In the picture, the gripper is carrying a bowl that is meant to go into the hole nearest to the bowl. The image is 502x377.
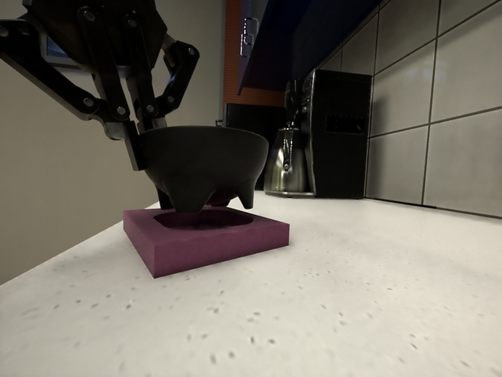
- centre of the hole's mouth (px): [204, 217]
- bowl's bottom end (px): [206, 209]
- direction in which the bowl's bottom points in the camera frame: [0.02, 1.00, -0.02]
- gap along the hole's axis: 8 mm
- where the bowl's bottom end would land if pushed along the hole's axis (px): [206, 217]

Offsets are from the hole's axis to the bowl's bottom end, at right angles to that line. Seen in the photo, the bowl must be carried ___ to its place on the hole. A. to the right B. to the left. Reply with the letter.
B

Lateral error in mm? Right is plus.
2 mm

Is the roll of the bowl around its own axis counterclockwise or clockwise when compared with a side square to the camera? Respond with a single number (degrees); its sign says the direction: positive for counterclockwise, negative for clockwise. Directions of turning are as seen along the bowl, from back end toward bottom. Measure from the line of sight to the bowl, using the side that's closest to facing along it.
24

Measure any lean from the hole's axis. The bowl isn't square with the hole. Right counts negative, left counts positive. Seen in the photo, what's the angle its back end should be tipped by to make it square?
-2°

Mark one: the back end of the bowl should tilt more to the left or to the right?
right

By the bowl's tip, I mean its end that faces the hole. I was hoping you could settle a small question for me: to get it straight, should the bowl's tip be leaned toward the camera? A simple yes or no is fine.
No

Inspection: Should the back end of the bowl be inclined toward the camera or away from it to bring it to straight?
The back end should be inclined 6° toward the camera.

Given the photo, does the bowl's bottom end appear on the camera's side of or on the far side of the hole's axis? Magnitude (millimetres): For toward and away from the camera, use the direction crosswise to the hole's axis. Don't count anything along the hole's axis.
Hard to tell from this view: probably between 15 mm to the camera's side and 5 mm to the far side. A closer look or another angle would help.
